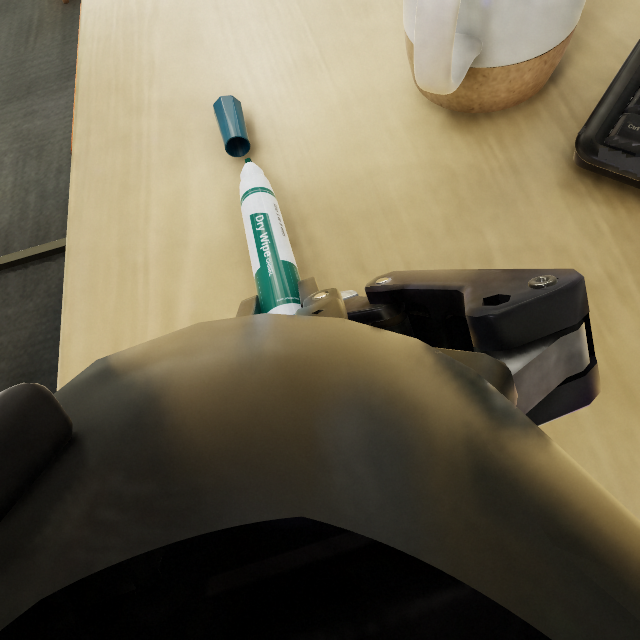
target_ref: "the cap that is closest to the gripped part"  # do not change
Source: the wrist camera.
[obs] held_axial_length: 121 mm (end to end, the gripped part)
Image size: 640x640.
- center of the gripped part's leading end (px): (248, 160)
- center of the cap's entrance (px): (237, 146)
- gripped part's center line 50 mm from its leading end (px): (263, 219)
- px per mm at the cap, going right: 1.8
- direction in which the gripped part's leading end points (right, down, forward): [-0.23, -0.77, 0.60]
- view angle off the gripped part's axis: 32.1 deg
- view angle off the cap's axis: 39.7 deg
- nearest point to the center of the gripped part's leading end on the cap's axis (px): (243, 168)
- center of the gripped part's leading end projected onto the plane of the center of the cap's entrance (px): (242, 139)
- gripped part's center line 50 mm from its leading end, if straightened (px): (268, 231)
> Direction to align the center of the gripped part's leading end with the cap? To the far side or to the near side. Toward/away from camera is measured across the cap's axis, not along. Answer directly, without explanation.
far side
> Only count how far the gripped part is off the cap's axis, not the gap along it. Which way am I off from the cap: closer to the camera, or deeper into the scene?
Closer to the camera.
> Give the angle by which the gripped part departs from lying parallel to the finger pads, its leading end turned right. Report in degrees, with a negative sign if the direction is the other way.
0.8
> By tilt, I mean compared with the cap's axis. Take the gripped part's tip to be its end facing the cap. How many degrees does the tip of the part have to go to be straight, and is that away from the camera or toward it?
9.4°, toward the camera
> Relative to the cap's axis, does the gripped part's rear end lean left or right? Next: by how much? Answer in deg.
left, 1.1 deg
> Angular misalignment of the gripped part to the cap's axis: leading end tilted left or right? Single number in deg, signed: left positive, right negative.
-1.1
